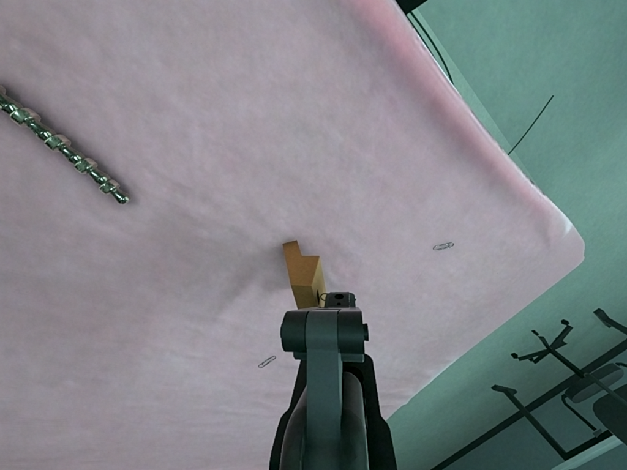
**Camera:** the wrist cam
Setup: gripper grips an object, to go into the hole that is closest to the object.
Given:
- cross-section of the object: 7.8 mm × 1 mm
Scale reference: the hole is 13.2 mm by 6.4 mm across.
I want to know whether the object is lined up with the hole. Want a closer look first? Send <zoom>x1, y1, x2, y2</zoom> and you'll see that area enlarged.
<zoom>270, 250, 370, 350</zoom>
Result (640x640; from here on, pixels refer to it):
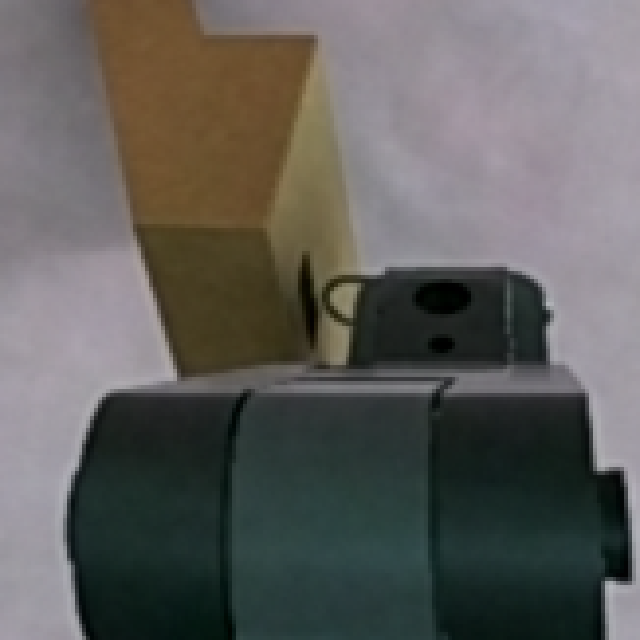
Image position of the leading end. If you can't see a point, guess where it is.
(322, 299)
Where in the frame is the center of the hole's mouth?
(309, 301)
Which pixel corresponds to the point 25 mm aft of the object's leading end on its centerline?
(523, 309)
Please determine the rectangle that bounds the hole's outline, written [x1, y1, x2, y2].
[296, 243, 321, 357]
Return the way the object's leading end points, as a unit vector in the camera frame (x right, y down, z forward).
[-0.97, 0.03, 0.25]
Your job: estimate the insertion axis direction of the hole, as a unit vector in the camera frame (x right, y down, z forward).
[-0.97, 0.04, 0.24]
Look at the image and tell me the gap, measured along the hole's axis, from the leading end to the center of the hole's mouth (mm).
1.1 mm
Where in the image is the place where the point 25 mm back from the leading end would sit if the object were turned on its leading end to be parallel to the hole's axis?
(523, 307)
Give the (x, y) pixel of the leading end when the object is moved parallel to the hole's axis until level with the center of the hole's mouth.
(313, 299)
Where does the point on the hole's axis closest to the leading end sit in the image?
(318, 301)
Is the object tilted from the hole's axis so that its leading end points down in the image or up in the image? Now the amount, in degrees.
up, 0.7°
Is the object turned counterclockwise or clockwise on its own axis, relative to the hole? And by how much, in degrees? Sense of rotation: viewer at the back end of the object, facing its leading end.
Unclear from this view: probably between 32.0° clockwise and 3.0° clockwise. A closer look or another angle would help.
